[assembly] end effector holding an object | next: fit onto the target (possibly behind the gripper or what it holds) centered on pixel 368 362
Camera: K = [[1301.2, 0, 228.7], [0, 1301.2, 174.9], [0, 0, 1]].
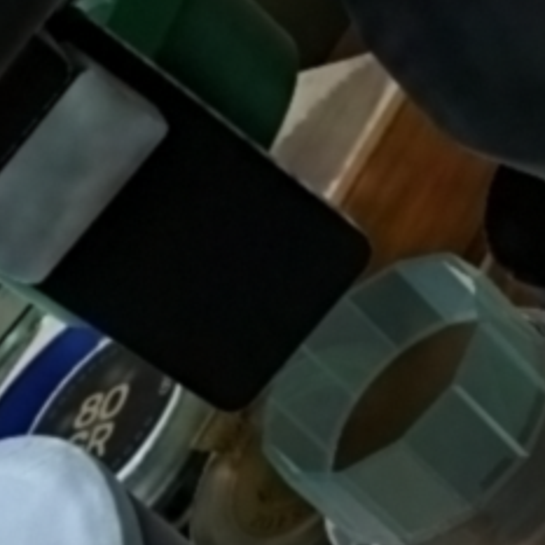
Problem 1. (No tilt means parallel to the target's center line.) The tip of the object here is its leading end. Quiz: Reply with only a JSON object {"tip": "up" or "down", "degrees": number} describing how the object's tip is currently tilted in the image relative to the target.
{"tip": "up", "degrees": 5}
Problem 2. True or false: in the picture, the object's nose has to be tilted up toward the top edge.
False
